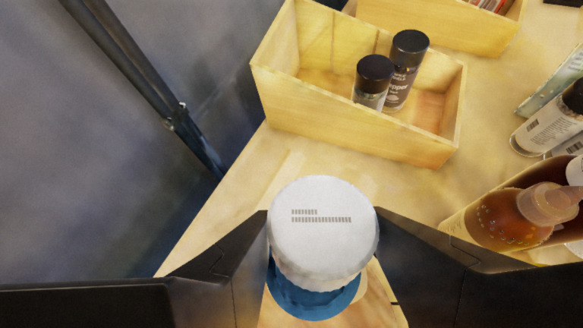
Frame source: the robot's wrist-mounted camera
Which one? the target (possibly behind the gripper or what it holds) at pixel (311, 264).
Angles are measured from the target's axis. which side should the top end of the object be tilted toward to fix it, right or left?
left
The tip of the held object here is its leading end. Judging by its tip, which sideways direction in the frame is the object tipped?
Left
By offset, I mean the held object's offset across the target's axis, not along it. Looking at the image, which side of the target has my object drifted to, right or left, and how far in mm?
Right, 3 mm
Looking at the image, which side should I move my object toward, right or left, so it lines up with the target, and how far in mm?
Left, 3 mm
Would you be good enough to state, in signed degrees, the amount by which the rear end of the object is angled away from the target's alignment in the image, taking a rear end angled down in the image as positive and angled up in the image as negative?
-10.2°
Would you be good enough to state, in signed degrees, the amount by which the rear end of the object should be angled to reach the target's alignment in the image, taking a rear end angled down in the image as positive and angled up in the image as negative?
+10.2°
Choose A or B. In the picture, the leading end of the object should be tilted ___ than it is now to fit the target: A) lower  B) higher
B
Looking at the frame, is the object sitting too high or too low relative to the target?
Too high
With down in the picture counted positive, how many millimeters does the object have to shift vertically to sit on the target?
9 mm
